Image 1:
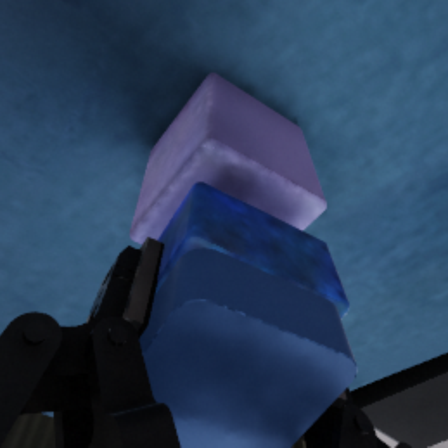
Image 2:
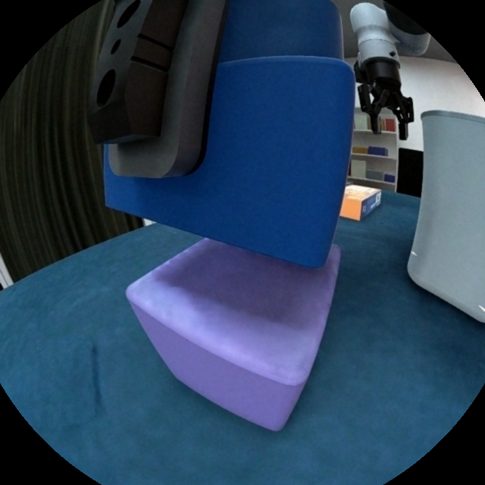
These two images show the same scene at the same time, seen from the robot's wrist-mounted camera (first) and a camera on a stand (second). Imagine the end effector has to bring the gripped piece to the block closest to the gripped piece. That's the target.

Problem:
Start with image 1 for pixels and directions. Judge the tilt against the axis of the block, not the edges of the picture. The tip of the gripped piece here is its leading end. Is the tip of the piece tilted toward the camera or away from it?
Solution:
away
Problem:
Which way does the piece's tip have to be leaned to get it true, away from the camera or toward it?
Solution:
Toward
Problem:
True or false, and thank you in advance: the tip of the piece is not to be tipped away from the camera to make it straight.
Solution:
True
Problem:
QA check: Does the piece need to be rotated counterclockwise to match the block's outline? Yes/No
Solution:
No
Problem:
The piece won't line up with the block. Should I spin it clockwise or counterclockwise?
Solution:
Spin it 4° clockwise.
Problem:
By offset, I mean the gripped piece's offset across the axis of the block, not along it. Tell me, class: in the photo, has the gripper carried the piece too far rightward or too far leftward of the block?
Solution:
It has carried it too far leftward.
